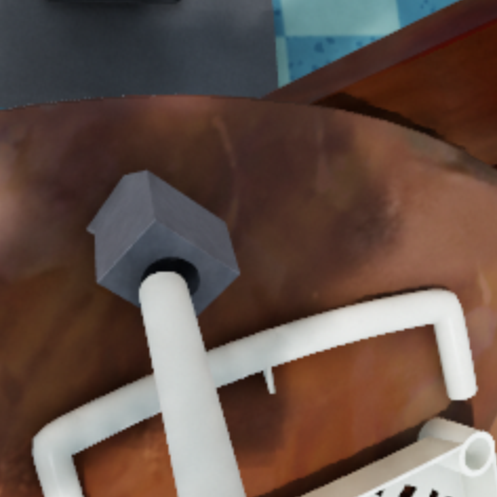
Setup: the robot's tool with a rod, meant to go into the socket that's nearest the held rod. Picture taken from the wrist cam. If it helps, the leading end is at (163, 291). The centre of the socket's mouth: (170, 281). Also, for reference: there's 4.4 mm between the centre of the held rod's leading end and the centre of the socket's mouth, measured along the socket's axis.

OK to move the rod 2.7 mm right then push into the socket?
No. Tilt the rod's tail end 3° left, pivoting on its leading end. Then make that move, and slide it straight in.
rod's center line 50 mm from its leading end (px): (187, 395)
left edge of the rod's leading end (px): (139, 295)
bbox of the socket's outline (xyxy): [140, 257, 199, 305]
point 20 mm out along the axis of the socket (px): (176, 320)
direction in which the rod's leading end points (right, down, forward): [-0.10, -0.46, 0.88]
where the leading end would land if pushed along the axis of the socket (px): (162, 283)
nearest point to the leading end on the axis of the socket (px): (171, 289)
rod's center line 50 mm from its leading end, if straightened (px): (178, 400)
